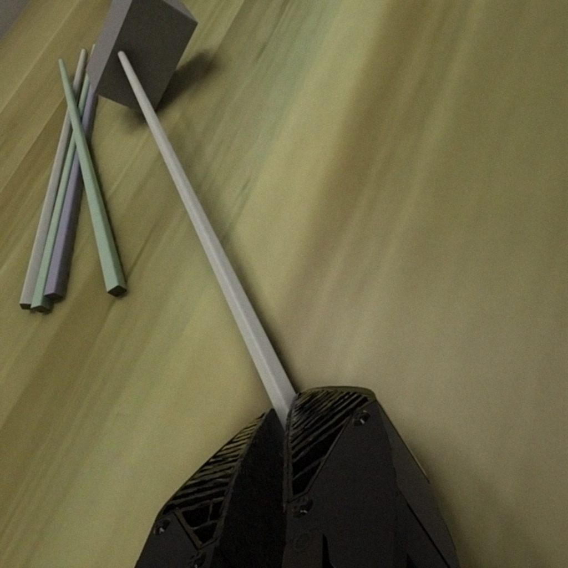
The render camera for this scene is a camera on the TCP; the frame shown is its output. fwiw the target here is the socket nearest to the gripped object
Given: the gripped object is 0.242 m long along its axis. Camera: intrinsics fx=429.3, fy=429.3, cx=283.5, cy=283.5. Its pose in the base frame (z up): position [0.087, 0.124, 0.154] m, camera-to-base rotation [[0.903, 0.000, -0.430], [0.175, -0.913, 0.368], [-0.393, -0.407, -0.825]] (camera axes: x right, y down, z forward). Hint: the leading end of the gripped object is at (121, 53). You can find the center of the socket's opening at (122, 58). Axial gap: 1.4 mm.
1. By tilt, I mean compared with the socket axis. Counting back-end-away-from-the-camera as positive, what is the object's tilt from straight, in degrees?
9.0 degrees
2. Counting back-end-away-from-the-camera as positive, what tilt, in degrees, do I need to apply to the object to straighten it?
-9.0 degrees
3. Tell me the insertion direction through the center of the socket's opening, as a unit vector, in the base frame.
[-0.61, 0.80, 0.00]
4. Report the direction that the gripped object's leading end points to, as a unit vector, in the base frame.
[-0.57, 0.81, 0.15]
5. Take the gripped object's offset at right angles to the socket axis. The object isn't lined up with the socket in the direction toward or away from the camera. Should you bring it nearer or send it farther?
Farther
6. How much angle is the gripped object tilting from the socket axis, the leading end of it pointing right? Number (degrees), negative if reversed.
-0.3
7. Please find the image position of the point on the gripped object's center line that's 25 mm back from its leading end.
(133, 79)
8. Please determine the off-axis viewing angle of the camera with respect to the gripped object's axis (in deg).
32.4
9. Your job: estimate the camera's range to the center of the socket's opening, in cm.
29.7 cm
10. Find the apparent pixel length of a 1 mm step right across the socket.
1.7
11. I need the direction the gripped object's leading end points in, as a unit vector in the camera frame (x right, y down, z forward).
[-0.43, -0.80, 0.42]
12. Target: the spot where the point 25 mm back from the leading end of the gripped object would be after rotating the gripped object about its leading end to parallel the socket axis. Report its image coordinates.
(130, 73)
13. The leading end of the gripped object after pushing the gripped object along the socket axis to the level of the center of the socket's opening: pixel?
(120, 52)
